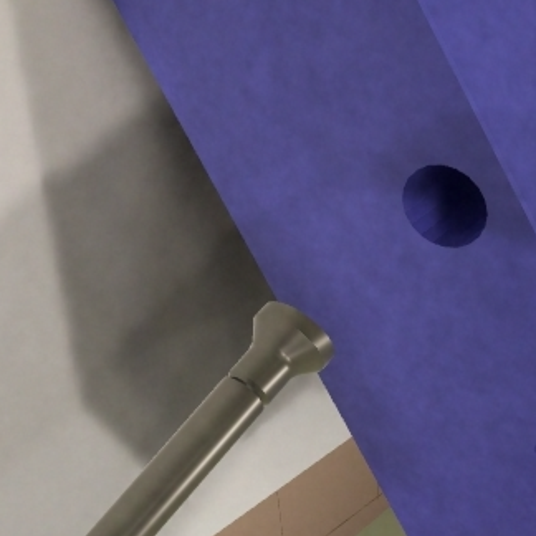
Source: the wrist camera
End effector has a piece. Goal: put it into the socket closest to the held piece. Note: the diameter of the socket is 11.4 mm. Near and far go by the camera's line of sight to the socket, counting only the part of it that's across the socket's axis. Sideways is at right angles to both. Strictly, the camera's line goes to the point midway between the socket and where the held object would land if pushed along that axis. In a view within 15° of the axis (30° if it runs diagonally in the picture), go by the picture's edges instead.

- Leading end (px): [300, 328]
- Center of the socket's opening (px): [443, 206]
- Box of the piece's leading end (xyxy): [266, 298, 336, 357]
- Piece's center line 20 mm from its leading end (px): [194, 449]
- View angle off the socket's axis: 41 degrees
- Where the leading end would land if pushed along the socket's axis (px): [425, 234]
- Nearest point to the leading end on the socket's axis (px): [315, 302]

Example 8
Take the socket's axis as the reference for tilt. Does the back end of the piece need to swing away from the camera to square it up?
No

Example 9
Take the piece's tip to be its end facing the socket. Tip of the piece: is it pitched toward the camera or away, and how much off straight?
Toward, 15°

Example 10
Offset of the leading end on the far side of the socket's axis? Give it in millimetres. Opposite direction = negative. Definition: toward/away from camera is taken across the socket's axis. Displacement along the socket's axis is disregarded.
5

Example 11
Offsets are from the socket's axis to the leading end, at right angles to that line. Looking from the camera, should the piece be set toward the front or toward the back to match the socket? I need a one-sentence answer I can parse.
It should be set toward the front.
